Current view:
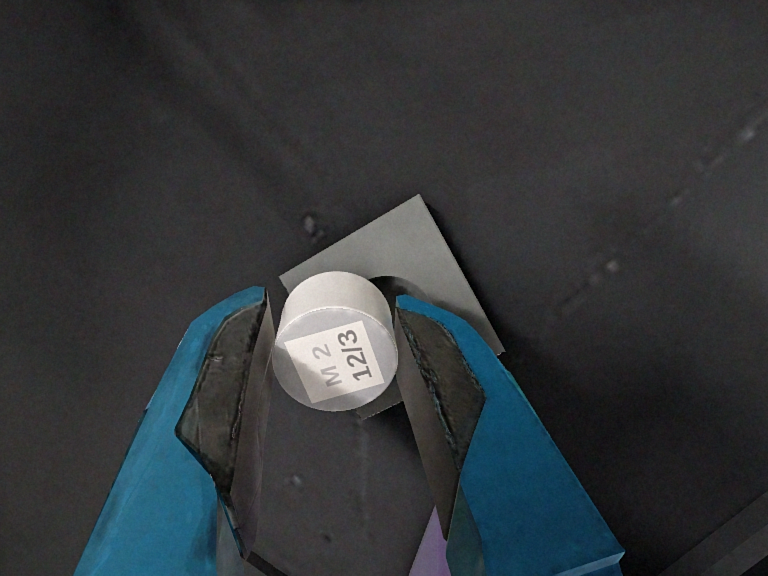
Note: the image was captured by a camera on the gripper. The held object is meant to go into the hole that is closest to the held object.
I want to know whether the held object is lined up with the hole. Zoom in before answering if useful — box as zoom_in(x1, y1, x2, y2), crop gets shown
zoom_in(200, 200, 470, 470)
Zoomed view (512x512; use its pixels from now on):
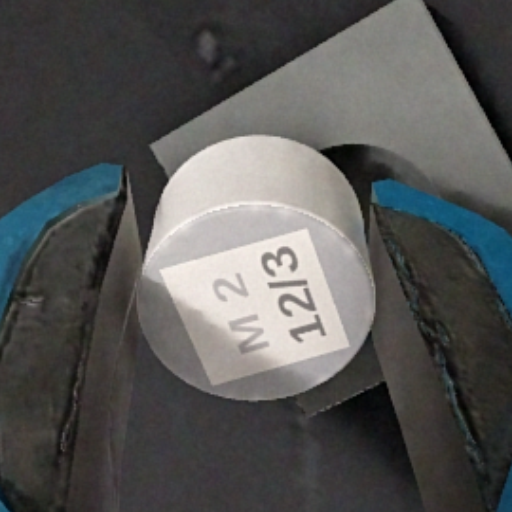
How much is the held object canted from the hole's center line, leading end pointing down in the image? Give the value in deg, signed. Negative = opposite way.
-16
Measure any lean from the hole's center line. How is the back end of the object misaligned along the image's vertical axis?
Tilted down
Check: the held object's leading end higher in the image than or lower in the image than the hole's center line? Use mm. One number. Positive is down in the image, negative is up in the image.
-5.9
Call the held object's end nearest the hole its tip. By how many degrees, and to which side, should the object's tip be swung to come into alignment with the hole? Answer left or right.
14 degrees, right
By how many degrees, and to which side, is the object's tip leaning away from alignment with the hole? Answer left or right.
14 degrees, left
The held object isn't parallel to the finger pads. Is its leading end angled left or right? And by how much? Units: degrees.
0°
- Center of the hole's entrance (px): [354, 240]
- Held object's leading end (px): [260, 231]
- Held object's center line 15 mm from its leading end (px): [259, 270]
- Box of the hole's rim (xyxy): [260, 143, 451, 333]
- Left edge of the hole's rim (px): [259, 237]
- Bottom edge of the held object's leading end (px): [262, 316]
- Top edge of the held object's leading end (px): [258, 134]
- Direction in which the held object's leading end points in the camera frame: [-0.10, -0.40, 0.91]
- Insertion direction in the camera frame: [0.14, -0.13, 0.98]
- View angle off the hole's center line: 15°
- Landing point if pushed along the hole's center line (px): [282, 212]
